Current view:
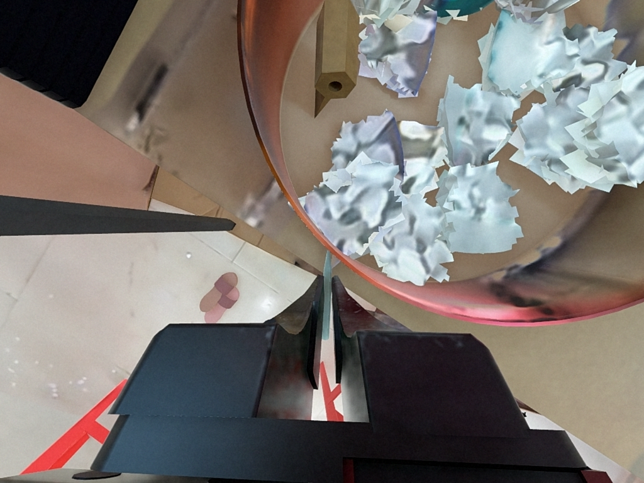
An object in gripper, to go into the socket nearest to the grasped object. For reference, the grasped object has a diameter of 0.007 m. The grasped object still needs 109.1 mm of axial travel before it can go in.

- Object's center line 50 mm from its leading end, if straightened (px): (325, 318)
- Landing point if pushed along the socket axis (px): (335, 89)
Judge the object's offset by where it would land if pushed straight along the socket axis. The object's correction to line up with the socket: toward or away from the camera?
Toward
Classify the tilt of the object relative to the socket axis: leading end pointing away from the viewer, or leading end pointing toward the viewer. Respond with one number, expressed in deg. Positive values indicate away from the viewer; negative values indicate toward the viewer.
-15
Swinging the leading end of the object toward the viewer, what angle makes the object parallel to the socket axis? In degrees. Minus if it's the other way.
-15
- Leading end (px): (328, 250)
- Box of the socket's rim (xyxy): [328, 81, 342, 91]
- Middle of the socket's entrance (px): (335, 86)
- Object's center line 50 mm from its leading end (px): (326, 308)
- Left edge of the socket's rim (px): (327, 86)
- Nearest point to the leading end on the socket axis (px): (328, 250)
